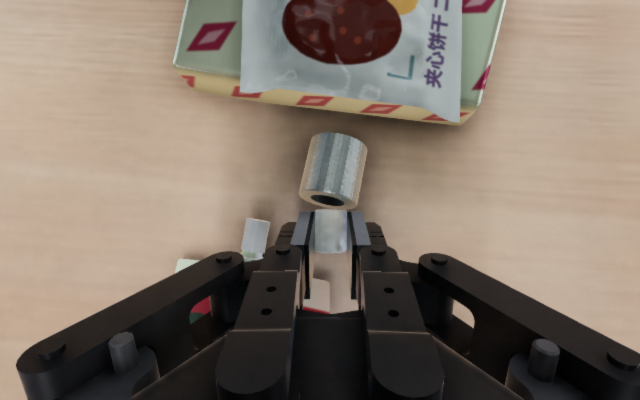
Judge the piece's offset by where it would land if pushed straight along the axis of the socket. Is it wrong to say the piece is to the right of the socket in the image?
No
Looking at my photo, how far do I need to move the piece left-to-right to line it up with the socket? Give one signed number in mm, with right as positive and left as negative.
-2.3 mm
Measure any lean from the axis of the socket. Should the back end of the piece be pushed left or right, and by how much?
Left, 11°
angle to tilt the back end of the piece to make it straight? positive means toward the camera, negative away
+15°
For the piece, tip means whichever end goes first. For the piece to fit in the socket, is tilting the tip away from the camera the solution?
Yes
